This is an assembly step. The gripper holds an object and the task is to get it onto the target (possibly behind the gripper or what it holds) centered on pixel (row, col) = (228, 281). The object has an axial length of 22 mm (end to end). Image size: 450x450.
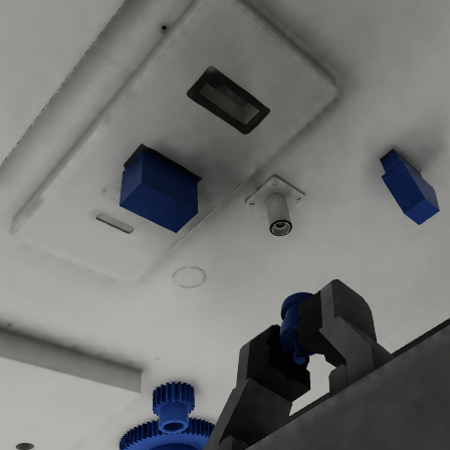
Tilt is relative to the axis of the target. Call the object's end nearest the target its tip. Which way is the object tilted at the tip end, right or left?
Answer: Right

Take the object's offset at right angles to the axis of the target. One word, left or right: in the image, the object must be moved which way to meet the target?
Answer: left

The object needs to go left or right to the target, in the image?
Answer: Left

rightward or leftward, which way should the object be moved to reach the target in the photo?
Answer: leftward

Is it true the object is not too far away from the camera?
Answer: No

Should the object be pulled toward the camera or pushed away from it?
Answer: pulled

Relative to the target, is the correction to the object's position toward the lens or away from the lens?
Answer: Toward the lens

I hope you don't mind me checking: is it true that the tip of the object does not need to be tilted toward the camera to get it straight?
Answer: No

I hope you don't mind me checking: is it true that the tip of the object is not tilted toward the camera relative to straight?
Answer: Yes
